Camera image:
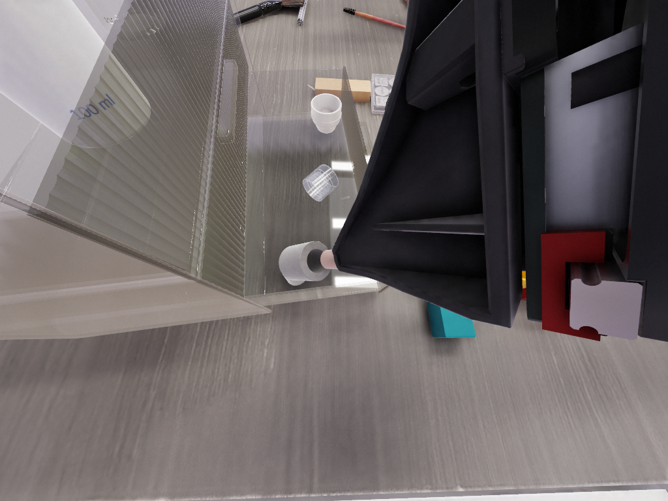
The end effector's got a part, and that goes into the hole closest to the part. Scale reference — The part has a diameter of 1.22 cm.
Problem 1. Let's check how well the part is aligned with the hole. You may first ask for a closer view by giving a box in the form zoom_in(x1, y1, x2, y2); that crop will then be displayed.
zoom_in(280, 200, 380, 300)
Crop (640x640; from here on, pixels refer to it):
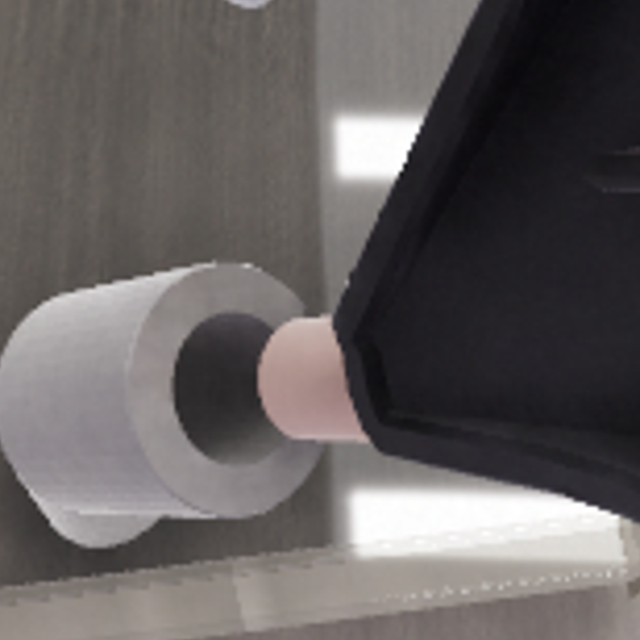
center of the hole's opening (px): (237, 388)
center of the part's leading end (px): (305, 378)
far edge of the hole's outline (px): (297, 383)
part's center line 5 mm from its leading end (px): (337, 378)
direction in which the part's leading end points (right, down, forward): [-0.66, 0.05, 0.75]
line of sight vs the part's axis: 40 degrees
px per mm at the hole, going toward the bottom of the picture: 9.2
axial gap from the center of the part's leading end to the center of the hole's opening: 1.29 cm
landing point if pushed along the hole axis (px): (231, 385)
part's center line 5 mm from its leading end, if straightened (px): (337, 376)
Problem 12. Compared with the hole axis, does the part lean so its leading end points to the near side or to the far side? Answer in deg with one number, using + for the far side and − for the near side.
0
